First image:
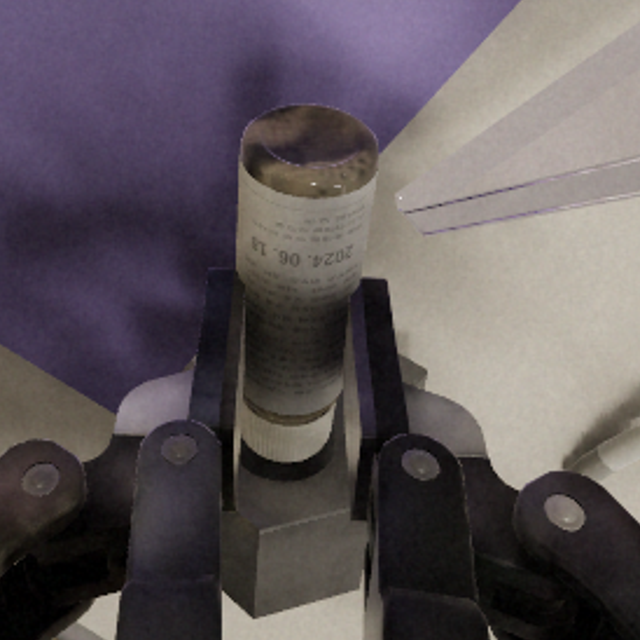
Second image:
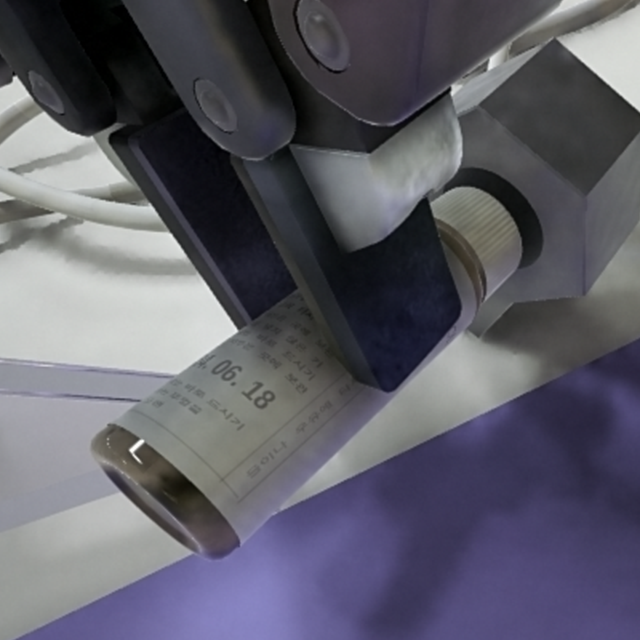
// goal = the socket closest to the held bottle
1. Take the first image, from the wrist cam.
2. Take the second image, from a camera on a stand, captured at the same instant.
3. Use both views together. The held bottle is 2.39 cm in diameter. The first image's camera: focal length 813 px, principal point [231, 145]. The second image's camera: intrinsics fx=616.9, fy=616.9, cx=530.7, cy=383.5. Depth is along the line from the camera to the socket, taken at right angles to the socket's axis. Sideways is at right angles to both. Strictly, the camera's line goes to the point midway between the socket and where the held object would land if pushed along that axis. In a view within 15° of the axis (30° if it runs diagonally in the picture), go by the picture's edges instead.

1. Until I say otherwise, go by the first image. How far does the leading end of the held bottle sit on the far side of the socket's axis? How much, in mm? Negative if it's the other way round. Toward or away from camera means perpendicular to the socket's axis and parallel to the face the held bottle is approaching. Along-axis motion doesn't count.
0
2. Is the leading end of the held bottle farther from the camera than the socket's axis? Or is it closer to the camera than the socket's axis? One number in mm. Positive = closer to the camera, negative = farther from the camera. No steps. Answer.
0
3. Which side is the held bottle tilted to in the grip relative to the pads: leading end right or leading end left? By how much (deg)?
1° left
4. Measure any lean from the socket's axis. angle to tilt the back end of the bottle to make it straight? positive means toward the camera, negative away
-7°
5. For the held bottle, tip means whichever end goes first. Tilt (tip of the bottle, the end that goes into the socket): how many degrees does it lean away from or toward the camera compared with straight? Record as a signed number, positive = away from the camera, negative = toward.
7°
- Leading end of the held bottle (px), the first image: [283, 422]
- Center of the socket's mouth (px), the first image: [281, 435]
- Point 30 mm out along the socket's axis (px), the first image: [289, 333]
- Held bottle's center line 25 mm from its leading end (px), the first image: [290, 347]
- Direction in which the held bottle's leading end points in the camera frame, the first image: [-0.02, 0.82, 0.58]
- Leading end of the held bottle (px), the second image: [481, 232]
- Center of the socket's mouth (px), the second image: [492, 221]
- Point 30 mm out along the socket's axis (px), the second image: [405, 313]
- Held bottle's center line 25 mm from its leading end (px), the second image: [403, 297]
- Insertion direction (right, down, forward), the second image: [0.50, -0.71, 0.50]
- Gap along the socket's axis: 4 mm
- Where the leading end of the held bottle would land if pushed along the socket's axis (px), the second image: [491, 222]
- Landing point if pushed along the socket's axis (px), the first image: [282, 434]
